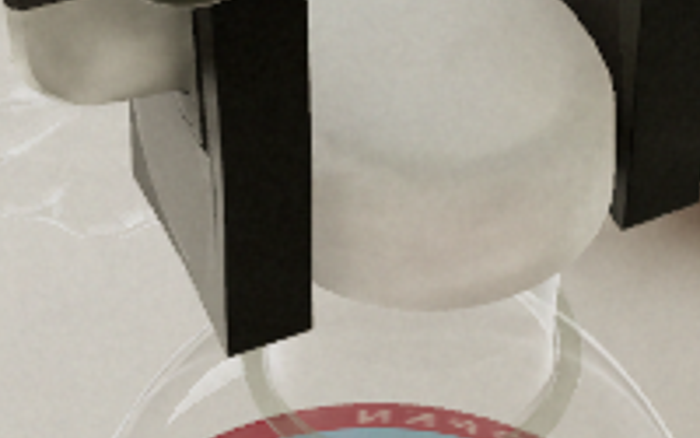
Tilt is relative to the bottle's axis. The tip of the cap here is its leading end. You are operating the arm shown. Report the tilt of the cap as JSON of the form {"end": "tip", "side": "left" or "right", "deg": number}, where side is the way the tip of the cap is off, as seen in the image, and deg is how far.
{"end": "tip", "side": "right", "deg": 3}
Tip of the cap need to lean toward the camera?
No
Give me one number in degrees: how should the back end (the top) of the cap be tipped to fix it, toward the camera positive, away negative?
+2°
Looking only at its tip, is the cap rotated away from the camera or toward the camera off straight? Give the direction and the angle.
Toward the camera, 2°
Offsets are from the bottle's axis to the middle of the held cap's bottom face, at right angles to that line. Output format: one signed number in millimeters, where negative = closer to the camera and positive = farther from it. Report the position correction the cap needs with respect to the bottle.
-1.6
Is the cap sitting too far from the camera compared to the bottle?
Yes
